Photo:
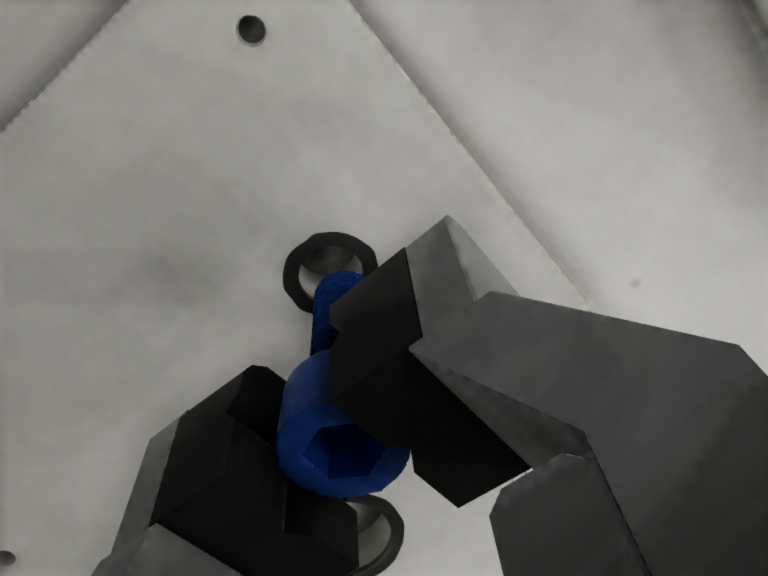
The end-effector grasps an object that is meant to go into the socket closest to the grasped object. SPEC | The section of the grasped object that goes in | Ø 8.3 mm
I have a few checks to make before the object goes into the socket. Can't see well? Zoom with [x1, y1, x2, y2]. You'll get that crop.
[230, 230, 470, 470]
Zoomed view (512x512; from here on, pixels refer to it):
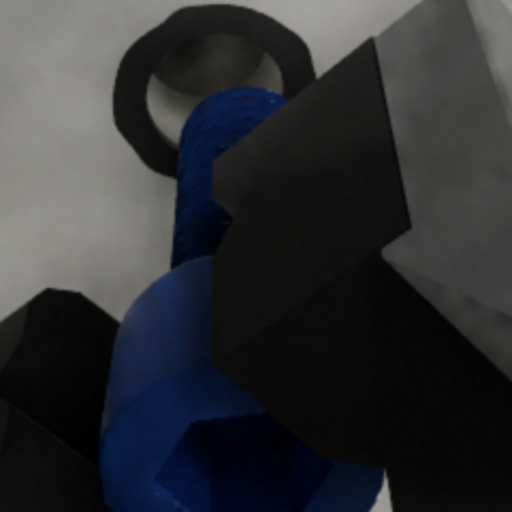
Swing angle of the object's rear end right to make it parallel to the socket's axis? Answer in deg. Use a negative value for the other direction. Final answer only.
+7
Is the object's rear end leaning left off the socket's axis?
yes
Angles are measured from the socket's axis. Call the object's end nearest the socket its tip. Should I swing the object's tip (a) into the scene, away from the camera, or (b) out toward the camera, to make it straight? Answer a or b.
a
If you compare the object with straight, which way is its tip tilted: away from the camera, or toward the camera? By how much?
Toward the camera, 3 degrees
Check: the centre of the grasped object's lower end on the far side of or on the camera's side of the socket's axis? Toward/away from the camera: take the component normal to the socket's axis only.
far side
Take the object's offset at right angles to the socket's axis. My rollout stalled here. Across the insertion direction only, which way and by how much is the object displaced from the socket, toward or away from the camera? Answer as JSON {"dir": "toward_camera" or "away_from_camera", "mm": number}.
{"dir": "away_from_camera", "mm": 2}
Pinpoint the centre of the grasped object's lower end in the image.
(246, 140)
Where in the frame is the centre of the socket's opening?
(216, 97)
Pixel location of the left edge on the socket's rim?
(147, 112)
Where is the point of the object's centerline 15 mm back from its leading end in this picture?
(242, 286)
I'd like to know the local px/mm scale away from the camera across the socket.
14.3
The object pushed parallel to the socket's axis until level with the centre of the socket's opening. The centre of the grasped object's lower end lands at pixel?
(241, 118)
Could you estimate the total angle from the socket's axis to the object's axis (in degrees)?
8
